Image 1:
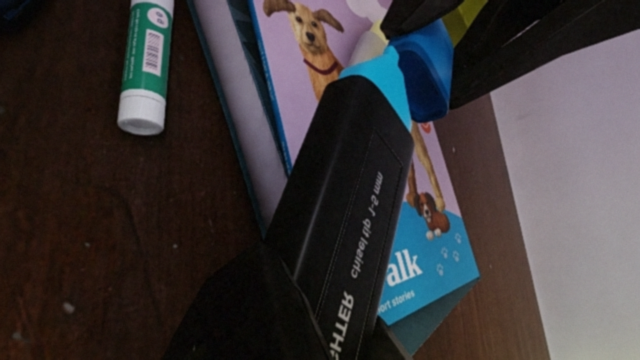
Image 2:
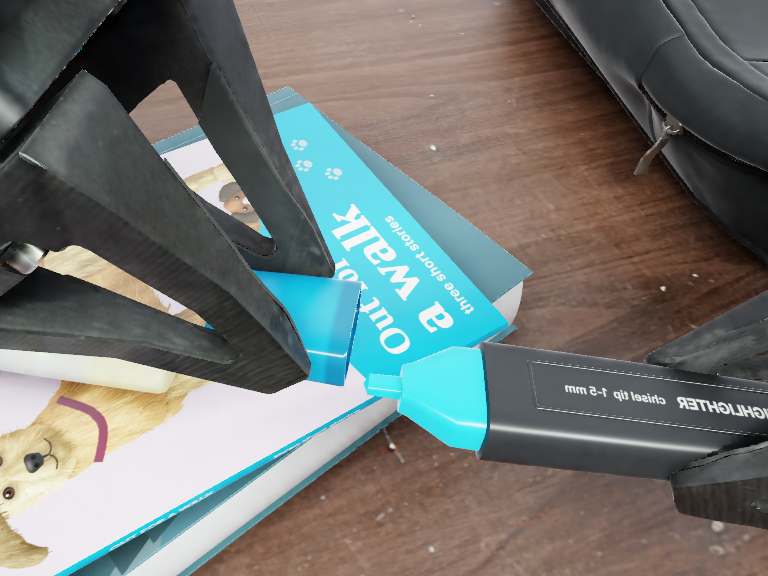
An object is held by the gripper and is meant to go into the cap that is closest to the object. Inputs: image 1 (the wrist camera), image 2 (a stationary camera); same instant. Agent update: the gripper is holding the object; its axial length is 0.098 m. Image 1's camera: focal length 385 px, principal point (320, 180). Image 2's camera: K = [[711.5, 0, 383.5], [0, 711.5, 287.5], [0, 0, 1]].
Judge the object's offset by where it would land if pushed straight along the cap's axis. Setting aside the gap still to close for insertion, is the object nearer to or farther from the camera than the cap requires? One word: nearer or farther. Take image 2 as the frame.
nearer
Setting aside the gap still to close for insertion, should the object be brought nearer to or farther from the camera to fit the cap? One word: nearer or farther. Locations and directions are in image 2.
farther
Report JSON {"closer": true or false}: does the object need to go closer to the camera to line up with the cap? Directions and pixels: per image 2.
{"closer": false}
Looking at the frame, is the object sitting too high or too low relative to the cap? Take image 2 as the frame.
Too low
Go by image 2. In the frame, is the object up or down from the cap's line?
It's down from the line in the frame.
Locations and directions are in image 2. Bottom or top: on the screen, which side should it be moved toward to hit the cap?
top
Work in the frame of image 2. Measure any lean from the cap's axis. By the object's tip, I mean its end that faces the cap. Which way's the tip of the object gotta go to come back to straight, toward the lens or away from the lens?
Away
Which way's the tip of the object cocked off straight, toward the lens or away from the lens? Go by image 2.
Toward
